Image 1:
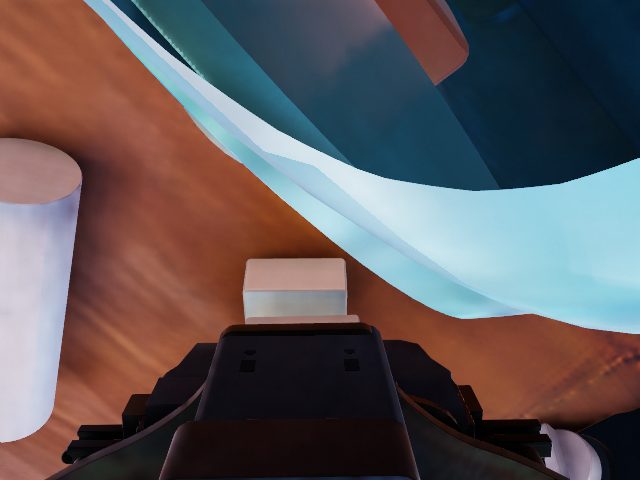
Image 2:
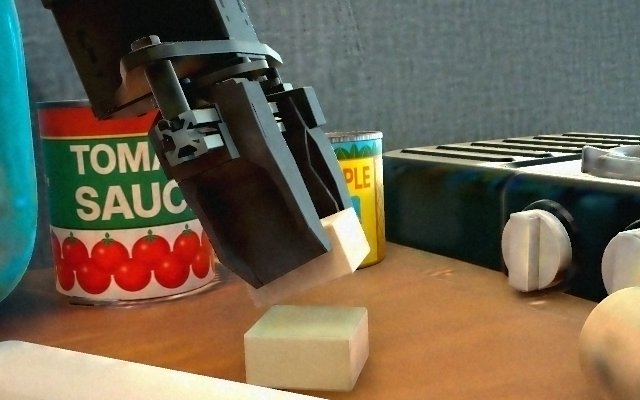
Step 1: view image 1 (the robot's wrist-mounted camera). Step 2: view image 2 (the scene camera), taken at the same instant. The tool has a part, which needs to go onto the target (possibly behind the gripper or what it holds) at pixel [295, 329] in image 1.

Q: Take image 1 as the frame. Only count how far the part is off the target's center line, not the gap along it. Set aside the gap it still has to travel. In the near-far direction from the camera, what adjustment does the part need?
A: Move it nearer the camera.
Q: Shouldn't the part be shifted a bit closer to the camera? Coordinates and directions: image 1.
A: Yes
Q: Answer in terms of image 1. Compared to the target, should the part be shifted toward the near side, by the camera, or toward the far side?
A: Toward the near side, 2.5 mm.
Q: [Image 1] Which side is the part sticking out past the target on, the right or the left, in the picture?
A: right
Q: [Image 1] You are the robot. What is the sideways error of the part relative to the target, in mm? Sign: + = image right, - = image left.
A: +2.4 mm
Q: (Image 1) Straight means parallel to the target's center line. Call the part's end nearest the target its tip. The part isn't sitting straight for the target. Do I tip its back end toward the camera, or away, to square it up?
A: Away
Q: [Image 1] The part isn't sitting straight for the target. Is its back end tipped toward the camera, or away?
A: Toward
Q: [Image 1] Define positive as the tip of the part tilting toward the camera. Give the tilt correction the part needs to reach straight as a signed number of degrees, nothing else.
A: 21
